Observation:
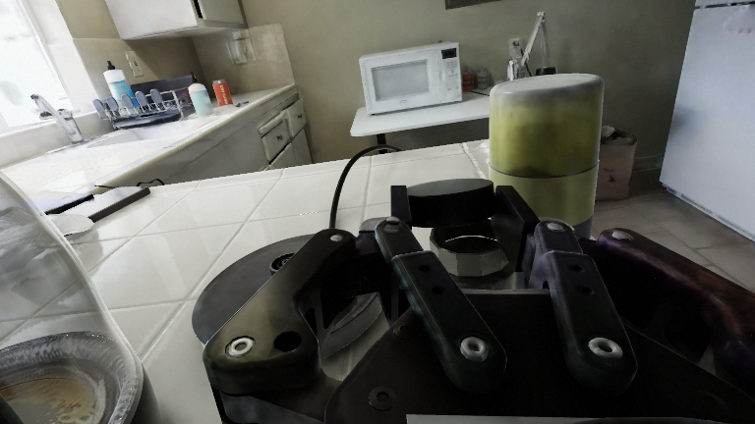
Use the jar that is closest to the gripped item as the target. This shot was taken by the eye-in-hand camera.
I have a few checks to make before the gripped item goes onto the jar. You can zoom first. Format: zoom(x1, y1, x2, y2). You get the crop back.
zoom(330, 110, 570, 350)
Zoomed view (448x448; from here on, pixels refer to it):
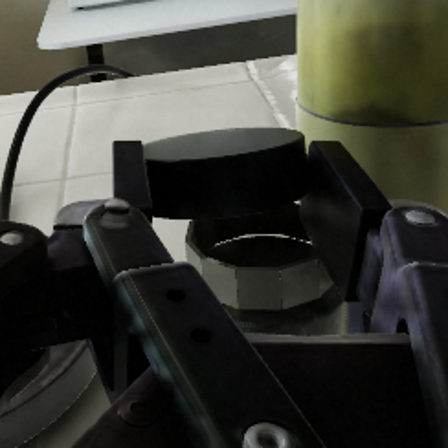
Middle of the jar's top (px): (260, 230)
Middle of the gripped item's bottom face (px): (218, 197)
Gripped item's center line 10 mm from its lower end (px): (214, 159)
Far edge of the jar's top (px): (256, 196)
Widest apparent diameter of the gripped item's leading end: 177 px
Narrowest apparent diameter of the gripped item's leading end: 41 px
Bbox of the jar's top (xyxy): [185, 196, 338, 270]
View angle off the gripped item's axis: 76 degrees
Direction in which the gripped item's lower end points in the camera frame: [0.14, 0.97, 0.21]
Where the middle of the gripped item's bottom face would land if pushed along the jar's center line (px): (221, 228)

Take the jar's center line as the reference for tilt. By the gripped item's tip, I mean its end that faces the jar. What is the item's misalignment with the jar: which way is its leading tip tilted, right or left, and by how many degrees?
Right, 2 degrees

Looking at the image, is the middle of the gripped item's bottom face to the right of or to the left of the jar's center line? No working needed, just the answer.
Left

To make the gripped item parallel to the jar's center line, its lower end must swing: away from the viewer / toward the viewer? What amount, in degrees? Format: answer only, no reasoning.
Away, 13 degrees

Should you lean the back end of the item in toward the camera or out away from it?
toward

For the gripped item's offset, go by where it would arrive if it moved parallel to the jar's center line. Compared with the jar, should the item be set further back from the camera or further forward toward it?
Further forward

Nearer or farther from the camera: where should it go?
nearer
